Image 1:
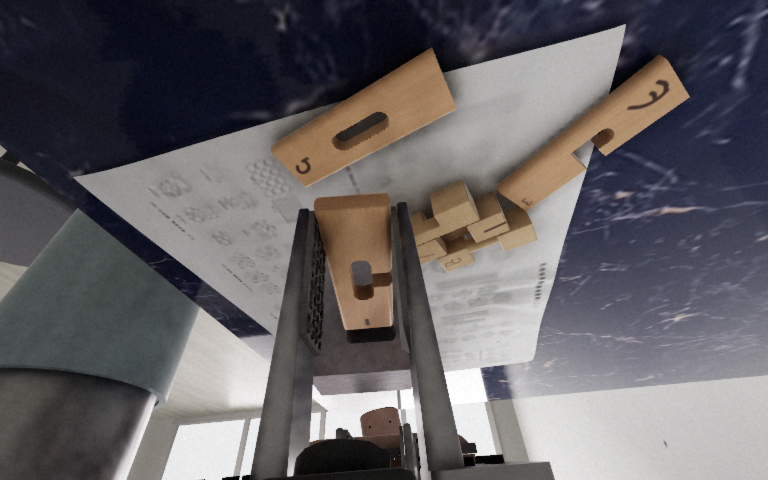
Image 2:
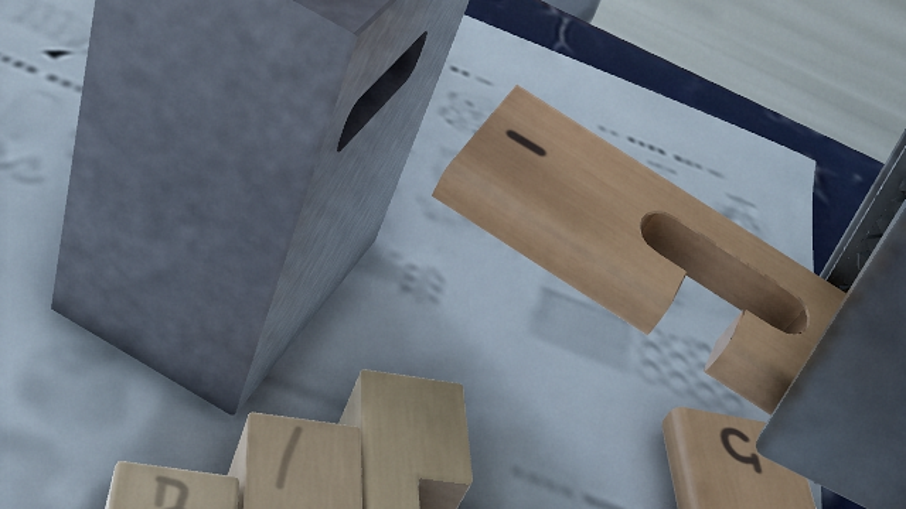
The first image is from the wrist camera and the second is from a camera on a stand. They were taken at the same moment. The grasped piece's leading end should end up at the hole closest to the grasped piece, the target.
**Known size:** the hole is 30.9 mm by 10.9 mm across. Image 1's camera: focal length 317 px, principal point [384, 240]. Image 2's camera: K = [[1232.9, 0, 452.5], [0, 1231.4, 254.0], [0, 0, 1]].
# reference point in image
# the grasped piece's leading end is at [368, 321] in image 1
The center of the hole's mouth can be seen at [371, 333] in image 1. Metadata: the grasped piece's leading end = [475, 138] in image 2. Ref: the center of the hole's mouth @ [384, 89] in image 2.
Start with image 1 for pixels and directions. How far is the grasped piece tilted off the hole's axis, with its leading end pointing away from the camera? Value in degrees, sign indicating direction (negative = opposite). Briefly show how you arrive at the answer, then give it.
If it were straight, the grasped piece would be seen about 27° from end-on
It's seen about 30° from end-on
Its rear end leans 30 - 27 = 3° farther from the camera, so its leading end points closer to the camera
Answer: -3

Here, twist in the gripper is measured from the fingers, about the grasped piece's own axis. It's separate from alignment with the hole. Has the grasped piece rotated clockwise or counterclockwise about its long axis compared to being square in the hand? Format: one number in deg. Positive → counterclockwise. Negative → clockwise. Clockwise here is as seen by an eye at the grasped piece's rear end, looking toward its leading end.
1

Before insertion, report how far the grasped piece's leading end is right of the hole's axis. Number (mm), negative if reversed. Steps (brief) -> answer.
Leading end at [368, 321], hole at [371, 333]
Gap along the axis ≈ 17.2 mm
Pushed straight in, it lands at [370, 334]
Its miss has a component of 0.2 px left
Scale that way ≈ 1.6 px/mm
Offset = 0.2 / 1.6 = 0.1 mm
Answer: -0.1

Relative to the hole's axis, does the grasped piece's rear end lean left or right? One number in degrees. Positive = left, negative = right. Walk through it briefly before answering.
Leading end at [368, 321]
50 mm back along its center line: [361, 267]
If it were straight, that would be at [358, 273]
The difference has a component of 3.8 px right
At about 2.13 px/mm, that's 3.8 / 2.13 = 1.8 mm
Its rear end leans asin(1.8 / 50) = 2° that way, so its leading end points left
Answer: -2
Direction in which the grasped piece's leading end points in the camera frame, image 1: [0.03, 0.70, 0.72]
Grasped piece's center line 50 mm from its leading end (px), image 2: [736, 305]
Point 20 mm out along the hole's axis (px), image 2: [489, 147]
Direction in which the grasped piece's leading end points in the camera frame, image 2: [-0.84, -0.54, 0.07]
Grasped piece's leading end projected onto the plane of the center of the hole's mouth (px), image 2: [384, 88]

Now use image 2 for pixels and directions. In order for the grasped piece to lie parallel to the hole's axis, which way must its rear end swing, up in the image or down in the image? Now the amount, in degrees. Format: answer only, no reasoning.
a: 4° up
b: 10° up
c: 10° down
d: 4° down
a

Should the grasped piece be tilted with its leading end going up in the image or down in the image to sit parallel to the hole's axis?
Down
